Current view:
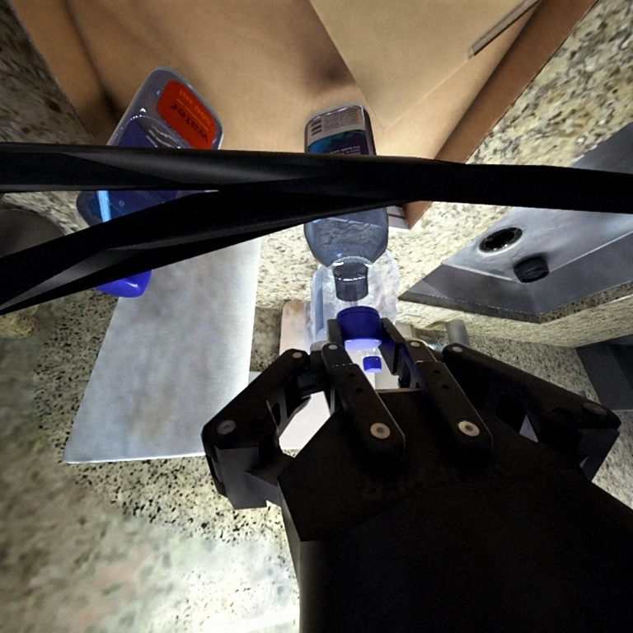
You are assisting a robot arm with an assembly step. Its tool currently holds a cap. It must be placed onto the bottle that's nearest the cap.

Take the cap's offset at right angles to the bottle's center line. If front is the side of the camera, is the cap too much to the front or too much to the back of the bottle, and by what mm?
Too much to the back, 4.9 mm.
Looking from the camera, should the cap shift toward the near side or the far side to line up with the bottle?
Near side
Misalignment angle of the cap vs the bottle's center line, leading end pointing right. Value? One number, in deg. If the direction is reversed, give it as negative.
0
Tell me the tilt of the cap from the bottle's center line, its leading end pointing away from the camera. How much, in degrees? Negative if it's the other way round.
-1
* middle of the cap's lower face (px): (357, 314)
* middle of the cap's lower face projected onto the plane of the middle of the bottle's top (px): (355, 297)
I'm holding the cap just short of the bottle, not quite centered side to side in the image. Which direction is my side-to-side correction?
Leftward.
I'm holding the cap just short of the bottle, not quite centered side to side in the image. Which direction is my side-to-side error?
Rightward.
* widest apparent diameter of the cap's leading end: 43 px
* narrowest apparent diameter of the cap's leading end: 17 px
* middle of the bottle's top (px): (352, 294)
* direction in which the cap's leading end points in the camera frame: [-0.02, -0.92, 0.40]
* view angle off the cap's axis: 67°
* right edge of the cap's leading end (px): (378, 312)
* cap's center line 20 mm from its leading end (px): (359, 342)
